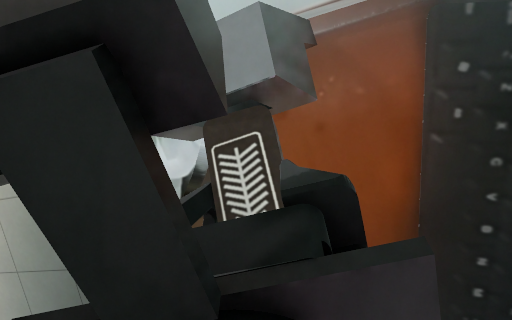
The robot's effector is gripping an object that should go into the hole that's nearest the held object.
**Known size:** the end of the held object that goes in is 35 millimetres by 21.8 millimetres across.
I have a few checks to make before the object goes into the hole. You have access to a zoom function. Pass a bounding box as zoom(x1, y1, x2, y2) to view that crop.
zoom(150, 70, 340, 260)
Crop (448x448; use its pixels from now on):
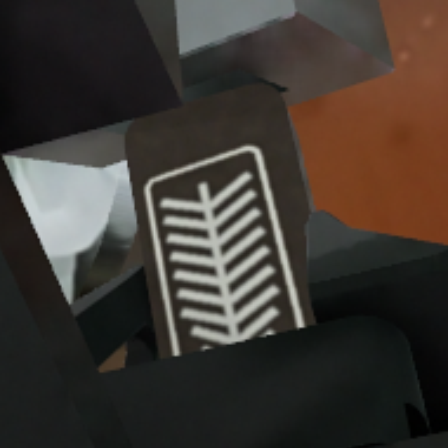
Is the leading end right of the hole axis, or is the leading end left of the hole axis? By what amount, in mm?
4 mm right
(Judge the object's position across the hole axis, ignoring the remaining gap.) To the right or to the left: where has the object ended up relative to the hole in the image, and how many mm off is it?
To the right, 4 mm
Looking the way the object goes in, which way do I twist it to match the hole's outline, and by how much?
Counterclockwise, 18°
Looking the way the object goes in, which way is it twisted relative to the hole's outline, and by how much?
Clockwise, 18°
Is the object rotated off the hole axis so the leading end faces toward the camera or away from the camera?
Away
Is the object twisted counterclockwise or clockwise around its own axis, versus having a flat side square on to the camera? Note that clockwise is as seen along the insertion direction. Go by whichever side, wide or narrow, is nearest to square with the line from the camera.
Counterclockwise
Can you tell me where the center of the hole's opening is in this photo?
[187, 107]
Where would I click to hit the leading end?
[209, 116]
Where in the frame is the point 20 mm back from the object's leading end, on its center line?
[228, 201]
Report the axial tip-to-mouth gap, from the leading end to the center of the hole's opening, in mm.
3
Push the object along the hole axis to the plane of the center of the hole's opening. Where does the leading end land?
[206, 103]
